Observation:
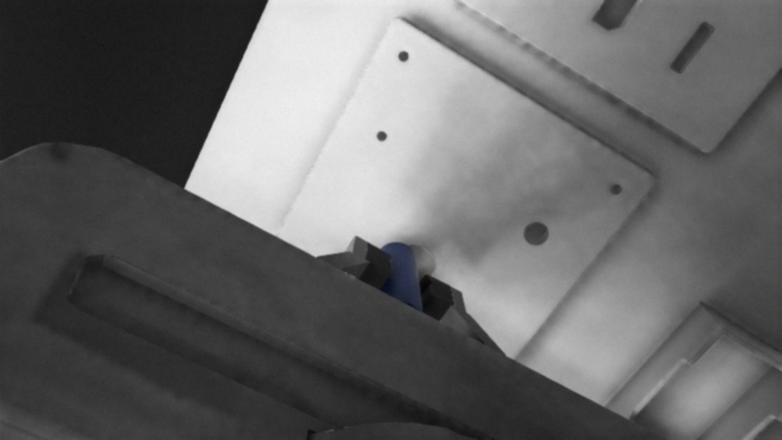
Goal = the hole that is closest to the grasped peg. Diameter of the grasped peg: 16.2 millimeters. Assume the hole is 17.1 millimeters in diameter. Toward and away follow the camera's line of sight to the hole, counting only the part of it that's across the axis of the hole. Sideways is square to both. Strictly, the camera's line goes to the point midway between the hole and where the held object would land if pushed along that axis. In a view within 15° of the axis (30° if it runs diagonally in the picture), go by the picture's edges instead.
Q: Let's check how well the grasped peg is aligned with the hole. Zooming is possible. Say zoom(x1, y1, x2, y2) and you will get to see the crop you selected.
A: zoom(350, 220, 470, 340)
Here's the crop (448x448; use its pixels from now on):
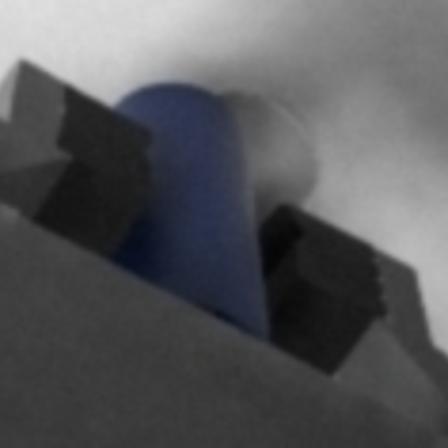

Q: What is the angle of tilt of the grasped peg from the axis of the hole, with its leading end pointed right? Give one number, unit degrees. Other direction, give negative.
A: -12.8

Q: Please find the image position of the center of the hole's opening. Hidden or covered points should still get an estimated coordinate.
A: (238, 169)

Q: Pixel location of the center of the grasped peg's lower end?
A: (170, 150)

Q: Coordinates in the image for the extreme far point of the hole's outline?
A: (203, 234)

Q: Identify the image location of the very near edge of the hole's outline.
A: (274, 103)

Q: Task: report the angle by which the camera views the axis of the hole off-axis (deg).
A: 21.8

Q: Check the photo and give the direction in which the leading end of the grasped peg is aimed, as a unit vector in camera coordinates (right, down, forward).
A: [0.00, -0.34, 0.94]

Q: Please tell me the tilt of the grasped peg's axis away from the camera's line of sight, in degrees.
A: 24.3

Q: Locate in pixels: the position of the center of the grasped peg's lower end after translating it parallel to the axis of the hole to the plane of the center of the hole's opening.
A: (174, 144)

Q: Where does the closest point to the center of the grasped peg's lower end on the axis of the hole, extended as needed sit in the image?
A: (235, 176)

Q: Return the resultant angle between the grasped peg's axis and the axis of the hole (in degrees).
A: 12.8
